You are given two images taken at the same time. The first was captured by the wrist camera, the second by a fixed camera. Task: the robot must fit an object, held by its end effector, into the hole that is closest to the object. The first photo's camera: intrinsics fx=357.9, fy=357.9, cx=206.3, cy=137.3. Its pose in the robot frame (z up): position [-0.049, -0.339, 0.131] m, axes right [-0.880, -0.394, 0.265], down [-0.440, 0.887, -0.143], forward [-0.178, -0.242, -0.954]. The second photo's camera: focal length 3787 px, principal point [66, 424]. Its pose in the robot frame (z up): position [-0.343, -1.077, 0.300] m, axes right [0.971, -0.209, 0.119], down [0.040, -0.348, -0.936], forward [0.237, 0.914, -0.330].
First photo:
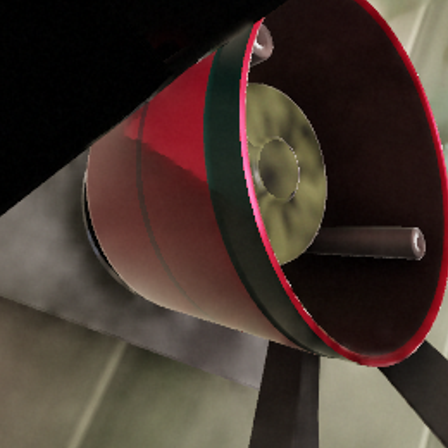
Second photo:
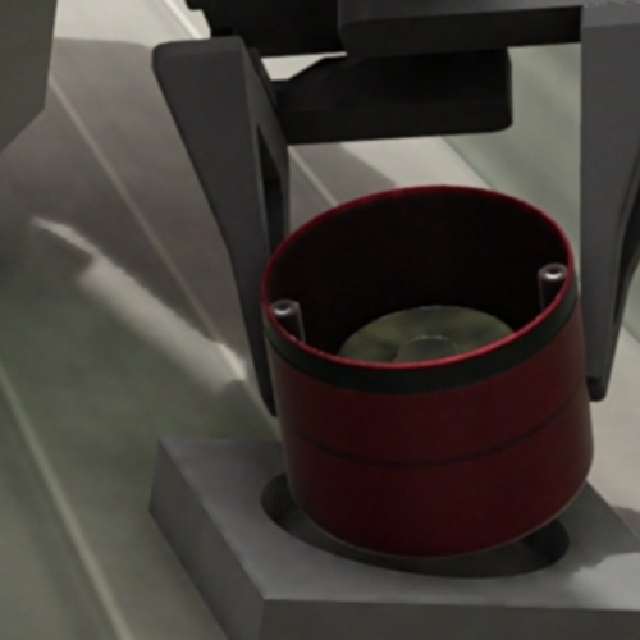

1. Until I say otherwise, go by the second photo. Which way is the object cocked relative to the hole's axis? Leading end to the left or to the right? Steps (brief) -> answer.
Leading end at [440, 463]
50 mm back along its center line: [416, 274]
If it were straight, that would be at [476, 242]
The difference has a component of 54.2 px to the left
At about 4.8 px/mm, that's 54.2 / 4.8 = 11.3 mm
Its tail end leans asin(11.3 / 50) = 13° that way, so its leading end points to the right
Final answer: Right

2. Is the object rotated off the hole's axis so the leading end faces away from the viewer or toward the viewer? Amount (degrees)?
Away, 20°

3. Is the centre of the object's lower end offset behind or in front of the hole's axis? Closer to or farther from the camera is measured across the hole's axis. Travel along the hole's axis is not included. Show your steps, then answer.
The second photo: leading end at [440, 463], hole at [414, 518]
The first photo: leading end at [199, 181], hole at [194, 194]
Let g be the gap along the axis, d the offset away from the second photo's camera, and s the offset to the right in the second photo
s ≈ 3.7 mm
In the second photo it looks 12.5 mm out along the axis: 0.94 g + 0.34 d = 12.5
In the first photo it looks 1.5 mm out along the axis: 0.23 g - 0.66 d - 0.72 s = 1.5
Solving: g = 13.8 mm, d = -1.5 mm
Final answer: In front

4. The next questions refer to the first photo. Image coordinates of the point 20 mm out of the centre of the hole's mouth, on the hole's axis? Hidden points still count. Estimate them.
[211, 194]

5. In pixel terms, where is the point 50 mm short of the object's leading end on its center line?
[372, 153]

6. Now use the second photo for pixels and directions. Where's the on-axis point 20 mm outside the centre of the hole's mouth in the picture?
[428, 432]

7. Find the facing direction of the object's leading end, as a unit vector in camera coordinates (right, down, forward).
[0.16, 0.79, 0.59]

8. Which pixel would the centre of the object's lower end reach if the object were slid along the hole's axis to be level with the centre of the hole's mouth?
[431, 523]

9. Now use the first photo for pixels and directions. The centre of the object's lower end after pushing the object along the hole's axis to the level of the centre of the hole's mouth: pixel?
[189, 182]
